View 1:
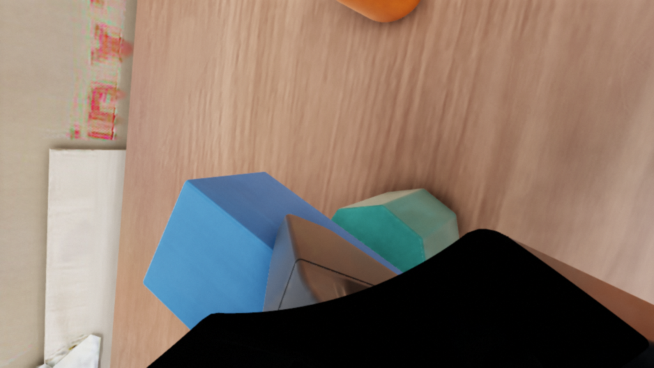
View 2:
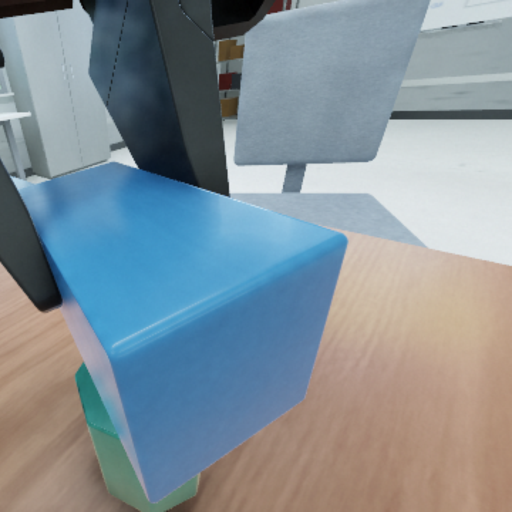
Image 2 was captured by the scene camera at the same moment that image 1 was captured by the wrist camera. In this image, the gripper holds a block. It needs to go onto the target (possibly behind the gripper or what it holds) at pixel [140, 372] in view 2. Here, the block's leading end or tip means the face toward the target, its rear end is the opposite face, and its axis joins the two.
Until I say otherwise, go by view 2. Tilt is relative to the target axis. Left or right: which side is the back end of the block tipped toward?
Left
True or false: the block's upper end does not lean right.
true
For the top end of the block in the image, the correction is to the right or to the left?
right
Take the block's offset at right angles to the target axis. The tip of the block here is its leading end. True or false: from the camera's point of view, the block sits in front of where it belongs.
True
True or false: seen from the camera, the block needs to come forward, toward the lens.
False
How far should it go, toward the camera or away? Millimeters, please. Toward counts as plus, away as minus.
-3 mm
